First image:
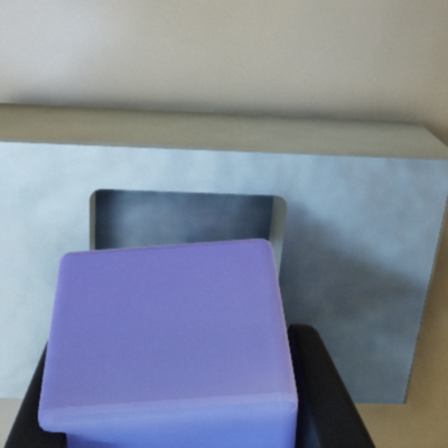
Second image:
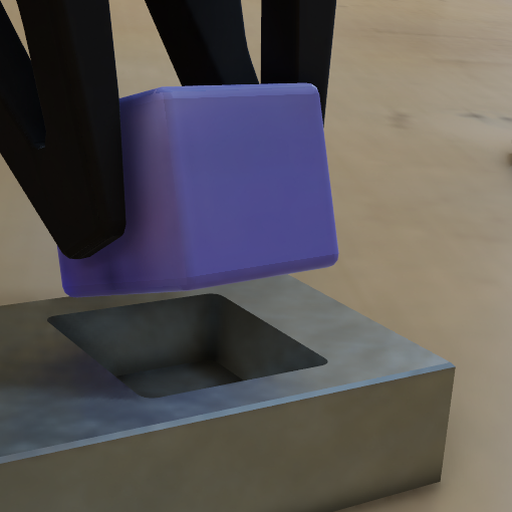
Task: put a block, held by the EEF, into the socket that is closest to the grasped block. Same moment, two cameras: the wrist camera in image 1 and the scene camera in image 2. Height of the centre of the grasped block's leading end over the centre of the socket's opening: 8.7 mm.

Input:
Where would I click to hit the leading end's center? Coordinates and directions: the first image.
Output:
(173,310)
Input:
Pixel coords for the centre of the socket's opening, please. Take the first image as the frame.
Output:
(184,284)
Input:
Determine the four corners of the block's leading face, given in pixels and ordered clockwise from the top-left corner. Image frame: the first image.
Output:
(58,247), (271,231), (268,363), (93,375)
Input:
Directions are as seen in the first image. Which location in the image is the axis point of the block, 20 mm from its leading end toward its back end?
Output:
(176,435)
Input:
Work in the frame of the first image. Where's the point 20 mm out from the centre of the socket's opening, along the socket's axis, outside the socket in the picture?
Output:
(189,358)
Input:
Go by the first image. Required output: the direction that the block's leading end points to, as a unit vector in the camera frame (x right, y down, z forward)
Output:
[-0.04, -0.68, 0.73]
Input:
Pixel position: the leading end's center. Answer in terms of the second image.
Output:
(201,282)
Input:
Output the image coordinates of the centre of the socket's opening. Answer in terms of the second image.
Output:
(185,339)
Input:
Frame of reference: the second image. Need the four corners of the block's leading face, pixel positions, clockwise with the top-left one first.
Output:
(59,299), (213,274), (345,265), (185,292)
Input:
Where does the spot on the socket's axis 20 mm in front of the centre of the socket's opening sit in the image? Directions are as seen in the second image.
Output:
(193,206)
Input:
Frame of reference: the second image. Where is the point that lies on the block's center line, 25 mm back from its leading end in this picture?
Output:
(179,108)
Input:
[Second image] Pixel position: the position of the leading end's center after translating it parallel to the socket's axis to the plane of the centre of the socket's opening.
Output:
(197,339)
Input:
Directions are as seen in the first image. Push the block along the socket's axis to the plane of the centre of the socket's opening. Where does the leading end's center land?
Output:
(172,282)
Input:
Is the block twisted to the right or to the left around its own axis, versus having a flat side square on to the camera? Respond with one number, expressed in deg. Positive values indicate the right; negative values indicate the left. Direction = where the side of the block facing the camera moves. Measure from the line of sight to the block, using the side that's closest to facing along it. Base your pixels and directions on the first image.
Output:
-4
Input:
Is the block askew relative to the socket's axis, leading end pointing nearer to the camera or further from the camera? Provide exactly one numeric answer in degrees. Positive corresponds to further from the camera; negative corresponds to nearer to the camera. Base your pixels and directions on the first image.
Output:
-20
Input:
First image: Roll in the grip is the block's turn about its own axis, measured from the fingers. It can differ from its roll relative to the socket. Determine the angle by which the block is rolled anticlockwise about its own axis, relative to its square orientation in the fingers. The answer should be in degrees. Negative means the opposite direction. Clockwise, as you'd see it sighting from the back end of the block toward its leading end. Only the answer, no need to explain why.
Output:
8
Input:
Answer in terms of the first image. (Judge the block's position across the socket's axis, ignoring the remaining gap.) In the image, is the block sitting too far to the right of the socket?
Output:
No
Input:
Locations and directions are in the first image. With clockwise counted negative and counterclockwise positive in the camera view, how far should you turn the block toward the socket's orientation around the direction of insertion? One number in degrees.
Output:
-8°
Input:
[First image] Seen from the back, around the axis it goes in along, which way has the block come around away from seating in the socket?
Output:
Counterclockwise
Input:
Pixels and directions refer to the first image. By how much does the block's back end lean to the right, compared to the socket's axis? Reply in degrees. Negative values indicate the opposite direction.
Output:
-1
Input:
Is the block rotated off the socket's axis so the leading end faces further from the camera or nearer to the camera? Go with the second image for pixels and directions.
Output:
nearer
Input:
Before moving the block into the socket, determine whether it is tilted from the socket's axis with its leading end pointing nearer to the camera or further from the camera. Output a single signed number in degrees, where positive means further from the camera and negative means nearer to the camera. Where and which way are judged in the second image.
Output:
-16
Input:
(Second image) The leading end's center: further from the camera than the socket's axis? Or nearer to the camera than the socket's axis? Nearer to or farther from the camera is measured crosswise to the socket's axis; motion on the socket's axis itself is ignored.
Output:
further
